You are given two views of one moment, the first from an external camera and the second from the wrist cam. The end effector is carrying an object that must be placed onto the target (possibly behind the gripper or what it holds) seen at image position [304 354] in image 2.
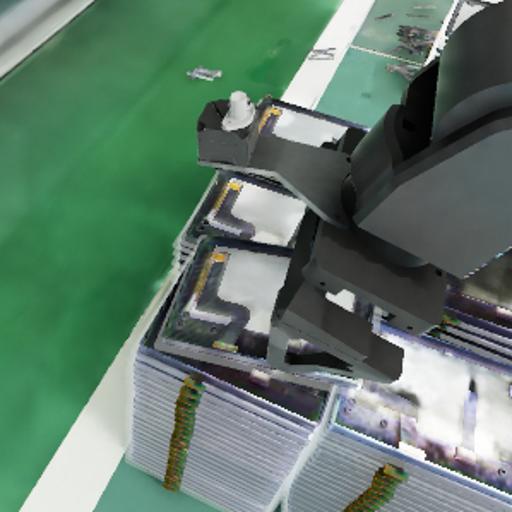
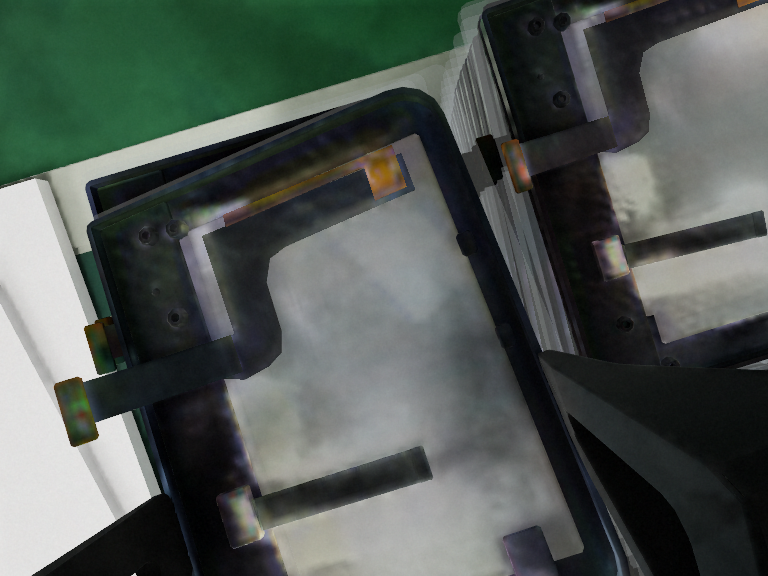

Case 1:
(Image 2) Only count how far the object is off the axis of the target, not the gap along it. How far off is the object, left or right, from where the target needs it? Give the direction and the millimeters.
12.6 mm right

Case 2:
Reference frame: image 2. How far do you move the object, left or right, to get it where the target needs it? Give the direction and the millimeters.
12.6 mm left

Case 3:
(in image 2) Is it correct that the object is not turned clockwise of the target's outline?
Yes

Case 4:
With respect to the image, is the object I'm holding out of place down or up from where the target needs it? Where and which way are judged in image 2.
down

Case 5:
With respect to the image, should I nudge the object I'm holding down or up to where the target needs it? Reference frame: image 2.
up

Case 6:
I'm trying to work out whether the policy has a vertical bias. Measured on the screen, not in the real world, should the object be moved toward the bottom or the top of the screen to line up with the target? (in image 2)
Top

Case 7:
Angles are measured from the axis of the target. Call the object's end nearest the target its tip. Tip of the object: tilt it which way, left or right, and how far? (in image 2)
6.7° to the left

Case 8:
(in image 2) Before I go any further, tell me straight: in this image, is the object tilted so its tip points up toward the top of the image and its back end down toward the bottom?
No

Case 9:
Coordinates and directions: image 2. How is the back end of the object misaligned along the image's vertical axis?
Tilted up

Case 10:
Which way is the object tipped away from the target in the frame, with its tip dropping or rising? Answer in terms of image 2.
dropping
